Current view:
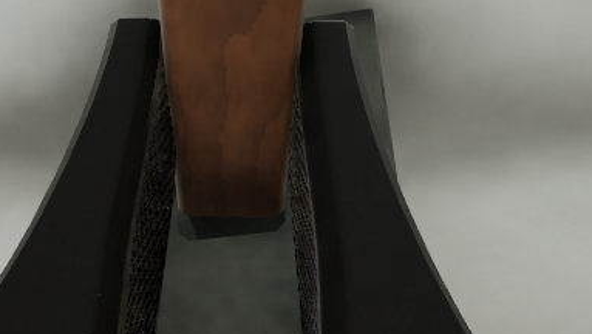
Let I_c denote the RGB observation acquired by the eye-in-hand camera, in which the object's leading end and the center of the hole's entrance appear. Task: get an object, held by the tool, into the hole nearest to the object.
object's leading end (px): (231, 191)
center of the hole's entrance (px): (230, 203)
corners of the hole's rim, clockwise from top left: (175, 178), (280, 166), (286, 230), (178, 242)
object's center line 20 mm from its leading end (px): (231, 129)
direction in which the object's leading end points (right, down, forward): [0.07, 0.44, 0.89]
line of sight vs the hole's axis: 26.9°
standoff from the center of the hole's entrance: 10.5 mm
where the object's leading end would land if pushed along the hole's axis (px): (240, 219)
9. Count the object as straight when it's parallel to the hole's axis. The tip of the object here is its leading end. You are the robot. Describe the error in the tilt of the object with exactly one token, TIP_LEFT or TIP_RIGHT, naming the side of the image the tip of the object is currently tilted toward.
TIP_LEFT
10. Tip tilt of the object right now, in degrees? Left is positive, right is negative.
+7.9°
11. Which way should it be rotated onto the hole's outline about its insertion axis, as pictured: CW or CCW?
CCW
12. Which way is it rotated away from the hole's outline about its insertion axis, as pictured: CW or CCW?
CW
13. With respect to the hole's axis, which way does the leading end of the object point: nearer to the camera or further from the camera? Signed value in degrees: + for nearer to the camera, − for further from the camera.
-3.6
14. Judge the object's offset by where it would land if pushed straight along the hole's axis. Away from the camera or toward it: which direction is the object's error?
Toward the camera.
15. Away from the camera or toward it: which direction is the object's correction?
Away from the camera.
